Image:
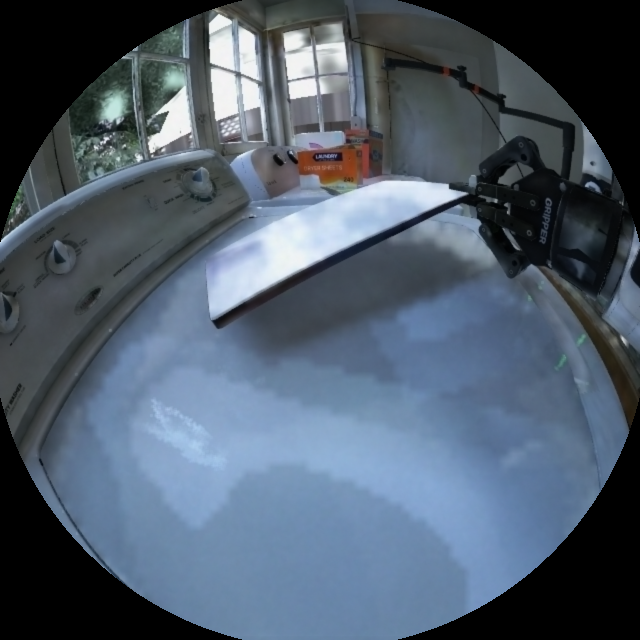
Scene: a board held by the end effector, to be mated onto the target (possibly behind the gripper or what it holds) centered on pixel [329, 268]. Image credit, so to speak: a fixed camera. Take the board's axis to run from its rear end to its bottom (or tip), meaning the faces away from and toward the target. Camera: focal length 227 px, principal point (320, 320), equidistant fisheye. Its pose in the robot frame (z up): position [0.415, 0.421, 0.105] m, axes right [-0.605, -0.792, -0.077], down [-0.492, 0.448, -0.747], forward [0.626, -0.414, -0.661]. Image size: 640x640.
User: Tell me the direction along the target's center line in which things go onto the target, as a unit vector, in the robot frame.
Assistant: [0.00, 0.00, -1.00]
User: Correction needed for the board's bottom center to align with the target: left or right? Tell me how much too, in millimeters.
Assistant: left, 14 mm
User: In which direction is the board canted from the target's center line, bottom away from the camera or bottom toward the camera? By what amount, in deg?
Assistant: toward, 1°
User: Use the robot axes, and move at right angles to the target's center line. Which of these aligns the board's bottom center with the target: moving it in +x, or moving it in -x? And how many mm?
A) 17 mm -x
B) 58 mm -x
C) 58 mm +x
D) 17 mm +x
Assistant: A
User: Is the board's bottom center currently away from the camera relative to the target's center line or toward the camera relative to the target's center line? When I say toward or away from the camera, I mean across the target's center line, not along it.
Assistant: away
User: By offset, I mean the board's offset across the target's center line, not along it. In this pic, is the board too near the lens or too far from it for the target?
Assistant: Too far
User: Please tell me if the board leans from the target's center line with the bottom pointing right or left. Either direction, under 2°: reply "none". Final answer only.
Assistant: right
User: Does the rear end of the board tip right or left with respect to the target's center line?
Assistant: left
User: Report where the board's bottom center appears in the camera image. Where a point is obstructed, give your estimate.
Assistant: (342, 217)
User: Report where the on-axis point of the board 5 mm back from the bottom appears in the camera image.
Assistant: (341, 213)
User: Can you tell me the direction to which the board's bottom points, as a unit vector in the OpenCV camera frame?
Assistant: [0.30, 0.73, 0.62]
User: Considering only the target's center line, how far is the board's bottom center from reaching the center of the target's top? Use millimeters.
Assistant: 38 mm
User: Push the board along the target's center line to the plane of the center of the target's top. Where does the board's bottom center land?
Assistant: (343, 252)
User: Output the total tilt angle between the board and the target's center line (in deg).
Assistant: 13°
